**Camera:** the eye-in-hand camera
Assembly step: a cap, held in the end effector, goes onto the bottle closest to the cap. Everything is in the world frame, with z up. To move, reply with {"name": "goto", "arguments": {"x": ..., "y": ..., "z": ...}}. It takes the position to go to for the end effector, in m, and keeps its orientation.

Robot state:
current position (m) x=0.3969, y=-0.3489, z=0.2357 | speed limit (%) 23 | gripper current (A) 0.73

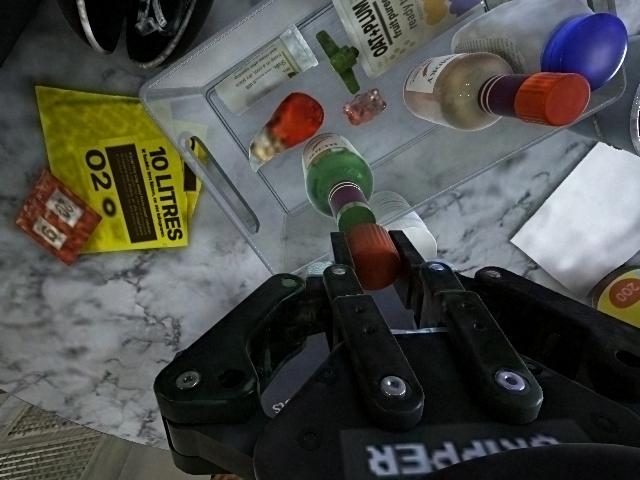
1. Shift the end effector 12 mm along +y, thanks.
{"name": "goto", "arguments": {"x": 0.3969, "y": -0.3369, "z": 0.2357}}
